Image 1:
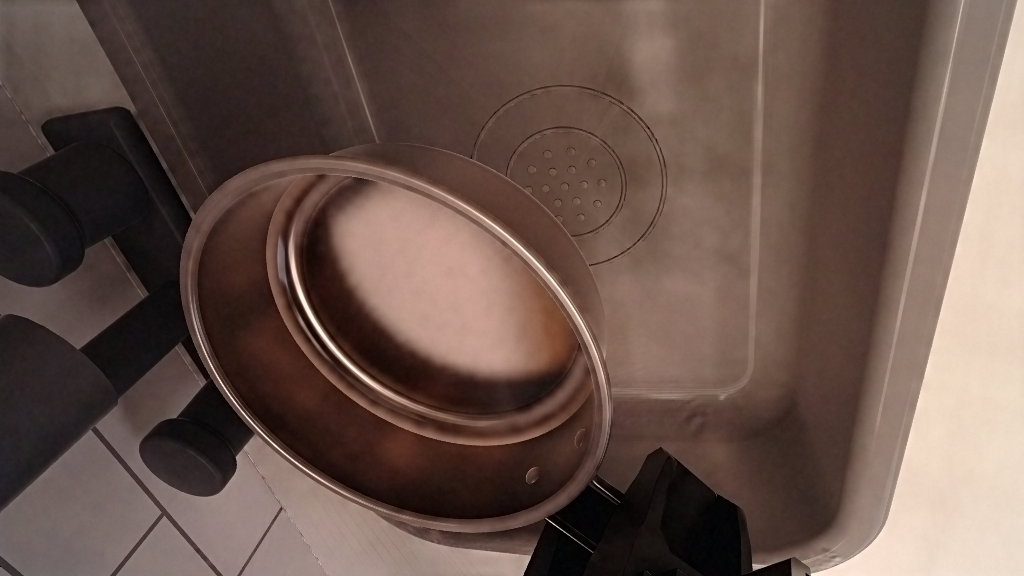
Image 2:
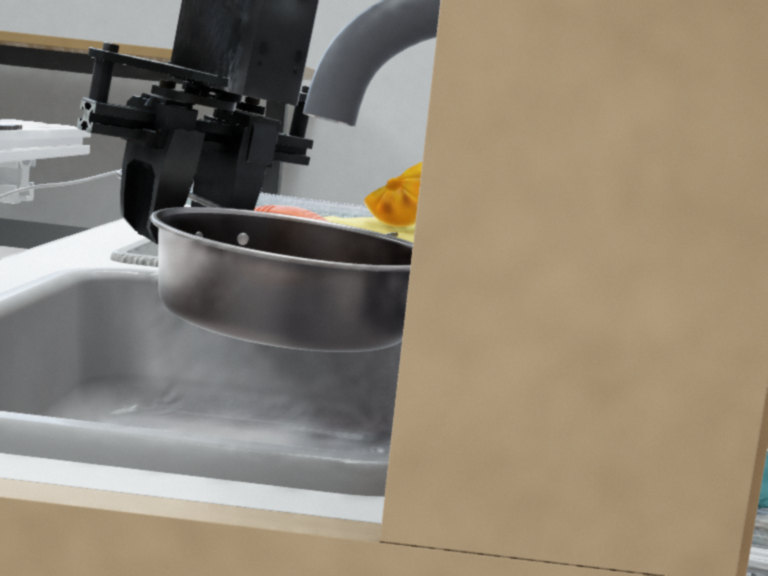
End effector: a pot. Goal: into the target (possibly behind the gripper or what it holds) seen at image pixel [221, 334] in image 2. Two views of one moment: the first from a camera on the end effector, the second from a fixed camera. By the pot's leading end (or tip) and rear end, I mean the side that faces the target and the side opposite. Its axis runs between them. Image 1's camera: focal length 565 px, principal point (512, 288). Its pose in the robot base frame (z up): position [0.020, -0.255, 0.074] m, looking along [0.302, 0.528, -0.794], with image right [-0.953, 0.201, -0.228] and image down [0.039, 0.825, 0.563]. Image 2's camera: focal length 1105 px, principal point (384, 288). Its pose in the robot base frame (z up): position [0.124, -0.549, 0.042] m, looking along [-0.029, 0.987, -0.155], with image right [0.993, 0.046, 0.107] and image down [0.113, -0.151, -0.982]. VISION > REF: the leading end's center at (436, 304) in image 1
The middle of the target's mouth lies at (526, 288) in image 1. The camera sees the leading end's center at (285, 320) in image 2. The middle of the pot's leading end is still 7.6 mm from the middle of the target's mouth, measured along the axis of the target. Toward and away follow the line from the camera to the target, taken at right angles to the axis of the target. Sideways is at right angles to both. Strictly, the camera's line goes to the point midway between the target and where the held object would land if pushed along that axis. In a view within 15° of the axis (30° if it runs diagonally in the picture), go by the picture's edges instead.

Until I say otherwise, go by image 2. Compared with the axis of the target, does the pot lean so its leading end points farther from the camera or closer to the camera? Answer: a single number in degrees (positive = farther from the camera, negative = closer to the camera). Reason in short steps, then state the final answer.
If it were straight, the pot would be seen about 79° from end-on
It's seen about 77° from end-on
Its rear end leans 79 - 77 = 2° closer to the camera, so its leading end points farther from the camera
Final answer: 2

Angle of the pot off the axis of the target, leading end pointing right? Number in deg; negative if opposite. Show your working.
Leading end at (285, 320)
30 mm back along its center line: (298, 234)
If it were straight, that would be at (293, 233)
The difference has a component of 4.6 px right
At about 2.99 px/mm, that's 4.6 / 2.99 = 1.5 mm
Its rear end leans asin(1.5 / 30) = 3° that way, so its leading end points left
Final answer: -3

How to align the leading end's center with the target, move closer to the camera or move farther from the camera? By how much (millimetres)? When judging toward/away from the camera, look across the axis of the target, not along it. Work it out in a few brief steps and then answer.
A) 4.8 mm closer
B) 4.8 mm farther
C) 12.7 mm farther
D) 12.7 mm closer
Image 2: leading end at (285, 320), target at (221, 334)
Image 1: leading end at (436, 304), target at (526, 288)
Let g be the gap along the axis, d the offset away from image 2's camera, and s the offset to the right in image 2
s ≈ 21.1 mm
In image 2 it looks 6.3 mm out along the axis: 0.98 g + 0.21 d - 0.01 s = 6.3
In image 1 it looks -19.9 mm across the axis (right is positive): 0.58 d - 0.81 s = -19.9
Solving: g = 7.7 mm, d = -4.8 mm
Final answer: B
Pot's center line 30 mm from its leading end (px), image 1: (380, 386)
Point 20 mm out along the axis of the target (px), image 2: (226, 276)
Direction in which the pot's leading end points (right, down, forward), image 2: [-0.16, 0.97, 0.18]
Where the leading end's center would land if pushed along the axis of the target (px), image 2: (283, 342)
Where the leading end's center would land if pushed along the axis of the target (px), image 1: (446, 286)
